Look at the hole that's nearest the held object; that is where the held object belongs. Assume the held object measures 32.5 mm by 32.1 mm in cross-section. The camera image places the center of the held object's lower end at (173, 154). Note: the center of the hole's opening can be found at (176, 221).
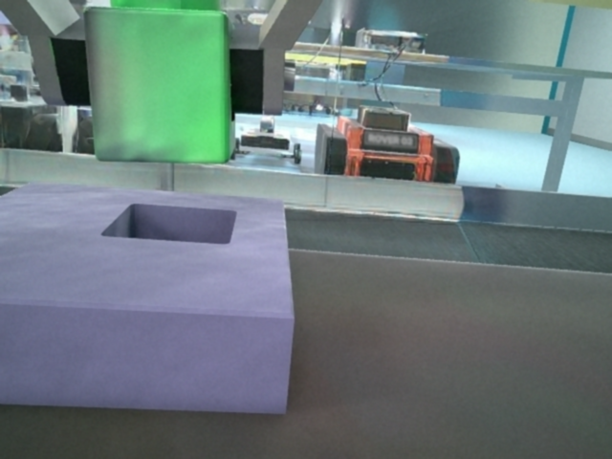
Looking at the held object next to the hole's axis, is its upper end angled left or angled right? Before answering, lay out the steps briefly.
Leading end at (173, 154)
30 mm back along its center line: (168, 36)
If it were straight, that would be at (174, 36)
The difference has a component of 6.7 px left
At about 4.1 px/mm, that's 6.7 / 4.1 = 1.6 mm
Its upper end leans asin(1.6 / 30) = 3° that way, so its leading end points right
Answer: left
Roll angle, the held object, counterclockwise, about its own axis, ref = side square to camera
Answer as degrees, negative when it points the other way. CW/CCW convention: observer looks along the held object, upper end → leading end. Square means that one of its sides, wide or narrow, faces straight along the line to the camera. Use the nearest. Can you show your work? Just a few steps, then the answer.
Across its leading end, its midline runs from (112, 153) to (233, 155)
Square to the camera, that would run from (110, 154) to (232, 154)
So it's rolled about 10° clockwise
Answer: -10
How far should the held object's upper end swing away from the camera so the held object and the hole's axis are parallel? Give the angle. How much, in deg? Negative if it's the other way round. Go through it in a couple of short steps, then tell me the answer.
If it were straight, the held object would be seen about 80° from end-on
It's seen about 82° from end-on
Its upper end leans 82 - 80 = 2° farther from the camera, so its leading end points closer to the camera
Answer: -2
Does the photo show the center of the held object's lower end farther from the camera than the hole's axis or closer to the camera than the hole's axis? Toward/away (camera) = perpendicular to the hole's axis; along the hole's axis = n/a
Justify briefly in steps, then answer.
Leading end at (173, 154), hole at (176, 221)
Gap along the axis ≈ 20.1 mm
Pushed straight in, it lands at (172, 225)
Its miss has a component of 3.5 px closer to the camera
Scale that way ≈ 1.04 px/mm
Offset = 3.5 / 1.04 = 3.4 mm
Answer: closer
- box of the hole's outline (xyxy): [97, 203, 237, 244]
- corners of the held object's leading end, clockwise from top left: (92, 162), (127, 145), (236, 147), (229, 165)
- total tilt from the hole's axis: 3 deg
